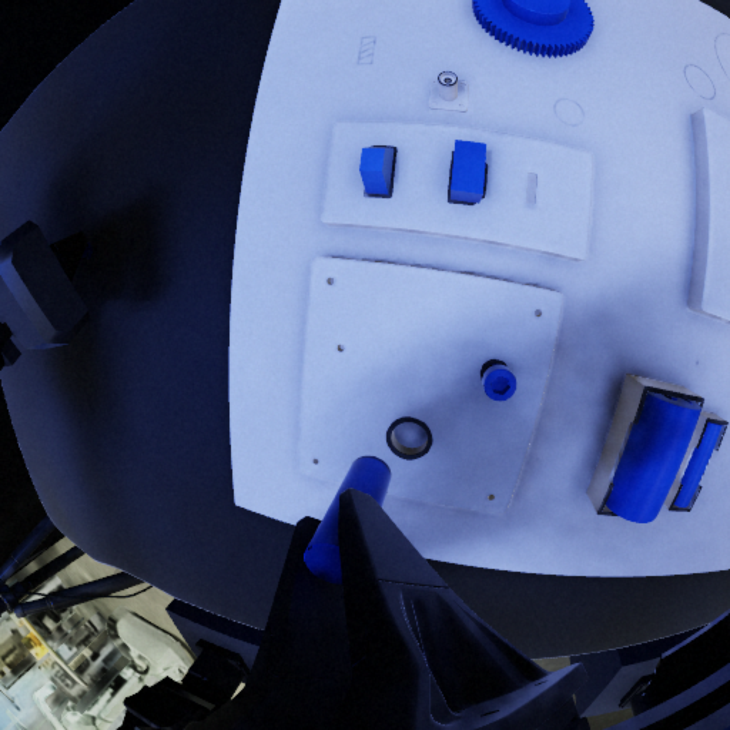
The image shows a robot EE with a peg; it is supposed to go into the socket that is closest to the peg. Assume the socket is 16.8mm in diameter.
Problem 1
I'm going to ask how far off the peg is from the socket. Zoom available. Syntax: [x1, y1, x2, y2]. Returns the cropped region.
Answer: [280, 410, 480, 610]
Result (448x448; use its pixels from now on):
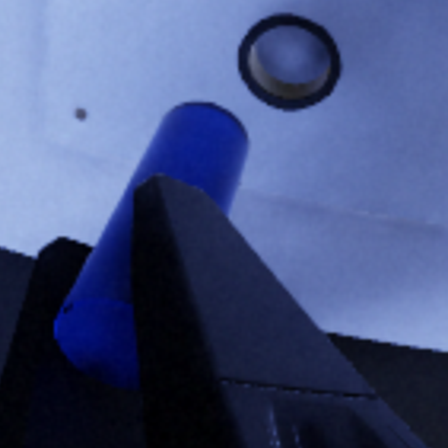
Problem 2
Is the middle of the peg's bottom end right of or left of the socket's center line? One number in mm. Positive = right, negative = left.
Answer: -9.9
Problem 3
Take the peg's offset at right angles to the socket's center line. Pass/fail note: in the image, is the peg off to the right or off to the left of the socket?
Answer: Off to the left
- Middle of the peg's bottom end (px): [203, 140]
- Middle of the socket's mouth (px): [289, 64]
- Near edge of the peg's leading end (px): [217, 102]
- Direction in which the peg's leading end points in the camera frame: [0.23, -0.25, 0.94]
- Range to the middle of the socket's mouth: 16.6 cm
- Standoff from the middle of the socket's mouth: 34.3 mm
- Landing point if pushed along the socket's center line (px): [240, 57]
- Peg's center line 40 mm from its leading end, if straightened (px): [132, 291]
